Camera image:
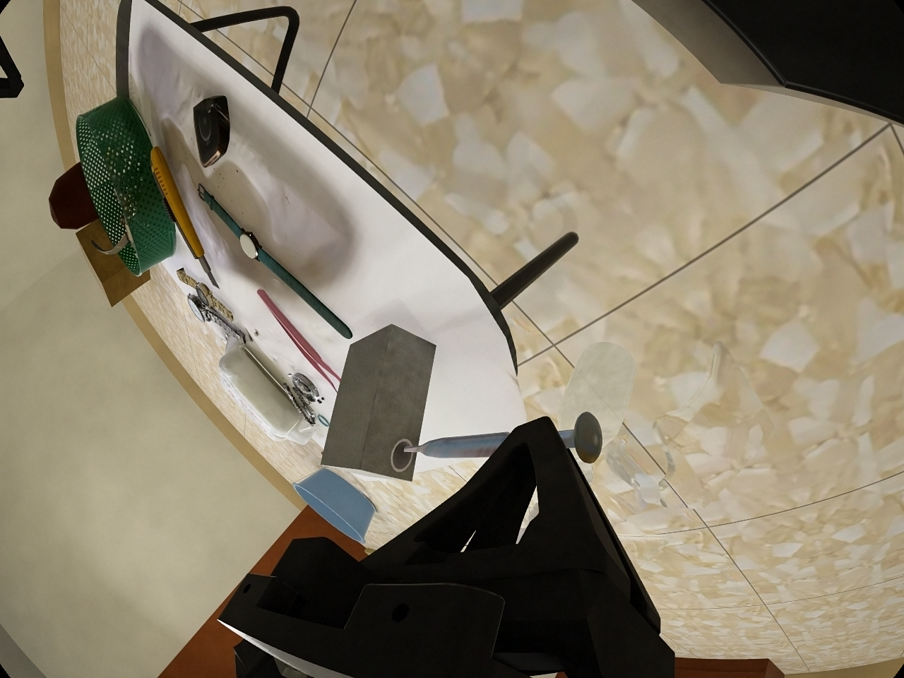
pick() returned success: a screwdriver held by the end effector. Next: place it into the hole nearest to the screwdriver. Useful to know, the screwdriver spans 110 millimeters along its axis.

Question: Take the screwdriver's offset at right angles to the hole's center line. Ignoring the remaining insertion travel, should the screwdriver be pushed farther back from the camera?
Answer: No.
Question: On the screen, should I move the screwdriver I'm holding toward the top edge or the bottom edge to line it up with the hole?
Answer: bottom
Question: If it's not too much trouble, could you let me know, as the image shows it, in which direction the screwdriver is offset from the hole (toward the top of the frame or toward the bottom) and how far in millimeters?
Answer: Toward the top of the frame, 3 mm
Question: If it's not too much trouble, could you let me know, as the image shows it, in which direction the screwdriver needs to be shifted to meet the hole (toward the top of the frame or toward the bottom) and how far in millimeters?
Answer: Toward the bottom of the frame, 3 mm
